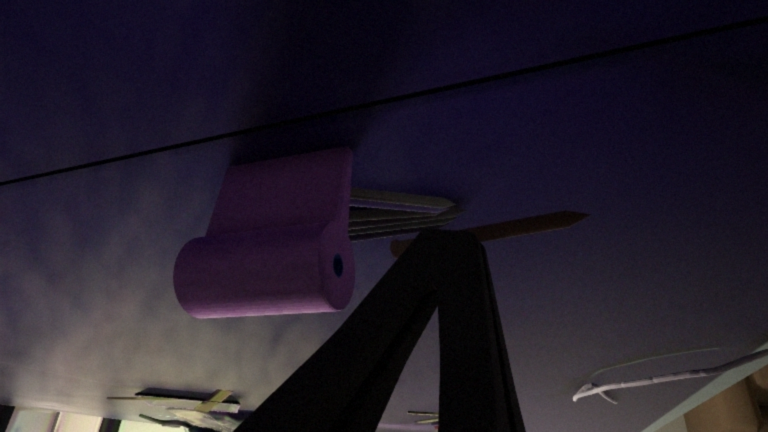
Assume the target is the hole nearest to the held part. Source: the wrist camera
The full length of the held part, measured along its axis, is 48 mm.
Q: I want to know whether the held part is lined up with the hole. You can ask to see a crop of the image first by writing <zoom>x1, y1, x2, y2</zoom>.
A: <zoom>270, 150, 520, 400</zoom>
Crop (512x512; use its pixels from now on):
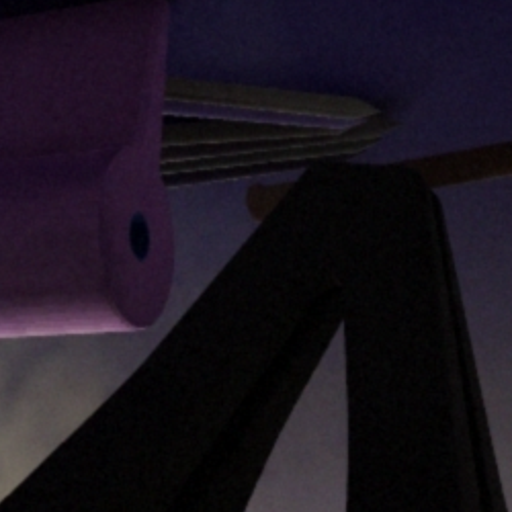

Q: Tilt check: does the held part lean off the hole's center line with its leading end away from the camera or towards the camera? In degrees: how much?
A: Away, 8°

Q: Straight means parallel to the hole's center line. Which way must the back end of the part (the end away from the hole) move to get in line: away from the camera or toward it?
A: Away from the camera

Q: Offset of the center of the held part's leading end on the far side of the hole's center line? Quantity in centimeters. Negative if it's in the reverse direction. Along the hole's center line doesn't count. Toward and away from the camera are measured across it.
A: +0.07

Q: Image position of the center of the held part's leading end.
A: (252, 203)

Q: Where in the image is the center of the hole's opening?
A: (139, 236)

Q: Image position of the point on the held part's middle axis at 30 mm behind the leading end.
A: (486, 162)

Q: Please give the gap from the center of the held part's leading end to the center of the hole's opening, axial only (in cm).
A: 1.58 cm

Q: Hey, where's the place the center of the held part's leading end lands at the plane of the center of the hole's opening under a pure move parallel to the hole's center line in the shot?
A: (140, 214)
